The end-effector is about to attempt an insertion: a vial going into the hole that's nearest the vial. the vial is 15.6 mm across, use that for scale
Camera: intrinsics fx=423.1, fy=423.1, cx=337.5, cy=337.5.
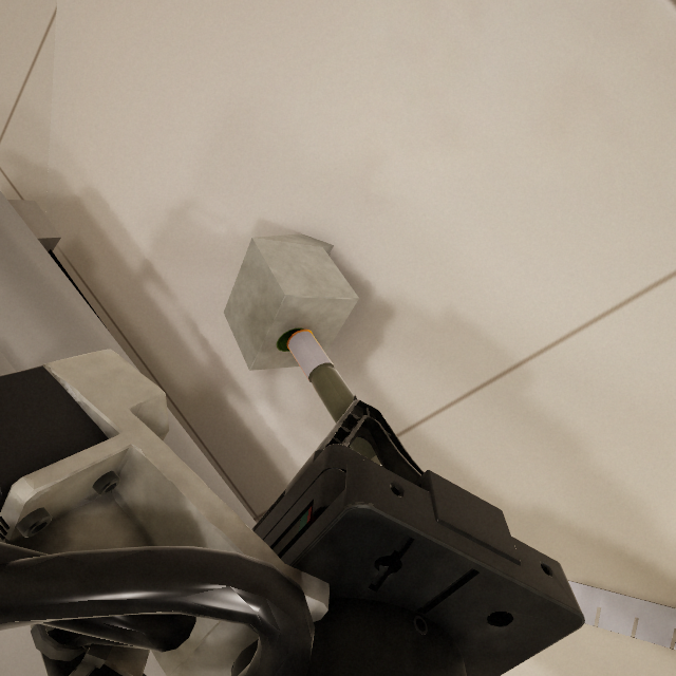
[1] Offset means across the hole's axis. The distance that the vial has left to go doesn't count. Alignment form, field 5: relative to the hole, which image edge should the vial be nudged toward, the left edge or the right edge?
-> Left edge

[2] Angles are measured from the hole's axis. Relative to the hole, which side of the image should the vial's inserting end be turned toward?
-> Right

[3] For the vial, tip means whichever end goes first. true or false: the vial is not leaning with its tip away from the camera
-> false

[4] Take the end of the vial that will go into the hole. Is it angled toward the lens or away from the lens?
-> Away from the lens

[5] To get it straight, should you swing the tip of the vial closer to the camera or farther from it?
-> closer
